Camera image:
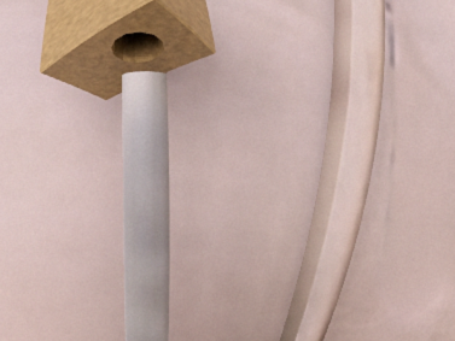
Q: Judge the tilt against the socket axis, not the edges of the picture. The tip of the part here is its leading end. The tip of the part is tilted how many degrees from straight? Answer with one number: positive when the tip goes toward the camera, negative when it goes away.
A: +27°
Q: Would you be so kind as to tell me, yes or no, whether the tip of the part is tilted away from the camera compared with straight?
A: No
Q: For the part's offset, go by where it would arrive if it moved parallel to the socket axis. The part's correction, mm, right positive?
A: -1.0 mm
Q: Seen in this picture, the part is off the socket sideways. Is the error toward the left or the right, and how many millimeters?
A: Toward the right, 1.0 mm
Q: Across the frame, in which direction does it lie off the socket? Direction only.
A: right
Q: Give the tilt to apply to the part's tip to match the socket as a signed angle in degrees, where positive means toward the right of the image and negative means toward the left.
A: -2°
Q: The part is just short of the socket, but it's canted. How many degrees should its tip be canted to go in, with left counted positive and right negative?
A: +2°
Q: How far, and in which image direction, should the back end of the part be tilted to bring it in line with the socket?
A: 2° to the right
